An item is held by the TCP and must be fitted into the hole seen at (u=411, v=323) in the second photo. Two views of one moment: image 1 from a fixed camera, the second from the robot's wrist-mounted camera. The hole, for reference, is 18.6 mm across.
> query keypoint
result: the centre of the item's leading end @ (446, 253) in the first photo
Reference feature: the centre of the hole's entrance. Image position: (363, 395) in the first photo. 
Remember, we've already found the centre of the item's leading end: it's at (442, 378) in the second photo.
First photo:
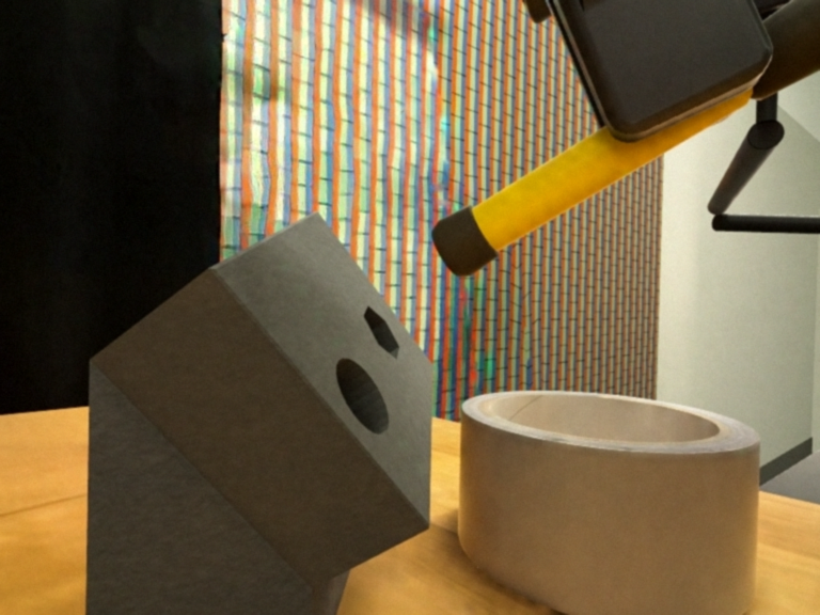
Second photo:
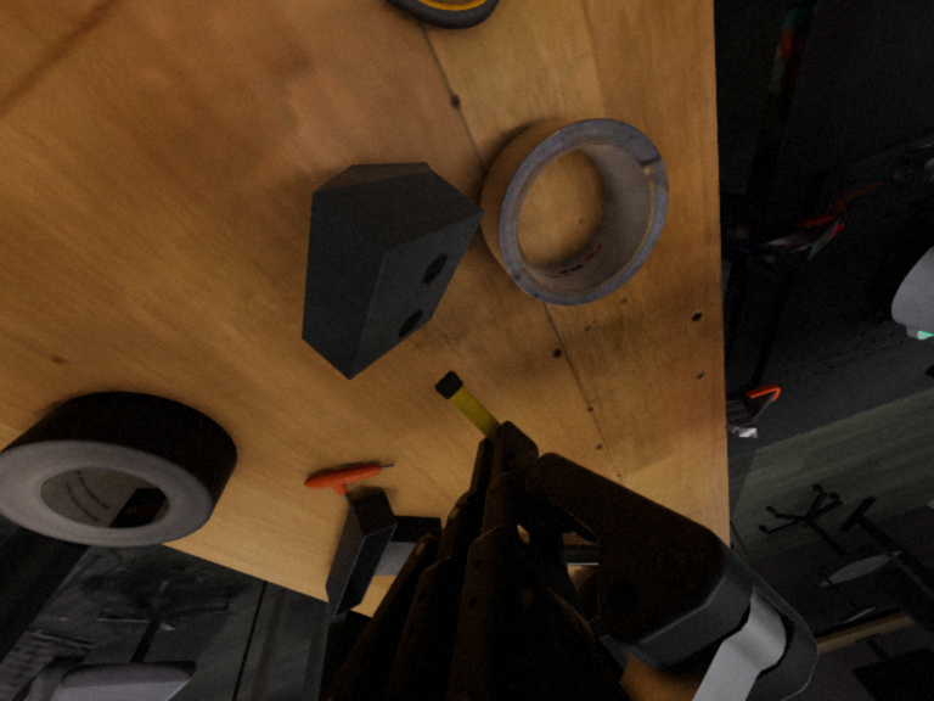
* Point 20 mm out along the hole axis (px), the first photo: (439, 348)
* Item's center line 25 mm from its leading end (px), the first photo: (563, 182)
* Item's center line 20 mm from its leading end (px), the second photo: (471, 408)
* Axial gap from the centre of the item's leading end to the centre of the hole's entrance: 32.4 mm
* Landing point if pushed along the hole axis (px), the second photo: (392, 335)
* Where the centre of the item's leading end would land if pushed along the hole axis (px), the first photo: (321, 337)

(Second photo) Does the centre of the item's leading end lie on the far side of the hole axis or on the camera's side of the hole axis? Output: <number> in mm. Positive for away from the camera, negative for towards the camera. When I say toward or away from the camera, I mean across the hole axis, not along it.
-11.5

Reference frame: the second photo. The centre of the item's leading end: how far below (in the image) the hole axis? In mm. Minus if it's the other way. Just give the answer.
10.7

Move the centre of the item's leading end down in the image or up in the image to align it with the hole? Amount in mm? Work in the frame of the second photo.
10.7 mm up

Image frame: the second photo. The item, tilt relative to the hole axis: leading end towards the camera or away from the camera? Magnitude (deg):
8° towards

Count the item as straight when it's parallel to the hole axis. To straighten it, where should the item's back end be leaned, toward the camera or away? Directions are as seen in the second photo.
It should be leaned toward the camera.

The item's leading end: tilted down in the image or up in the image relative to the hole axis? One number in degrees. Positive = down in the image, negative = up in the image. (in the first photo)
-3

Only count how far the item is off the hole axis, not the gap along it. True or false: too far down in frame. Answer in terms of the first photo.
False

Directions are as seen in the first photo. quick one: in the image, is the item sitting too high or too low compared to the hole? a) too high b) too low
a
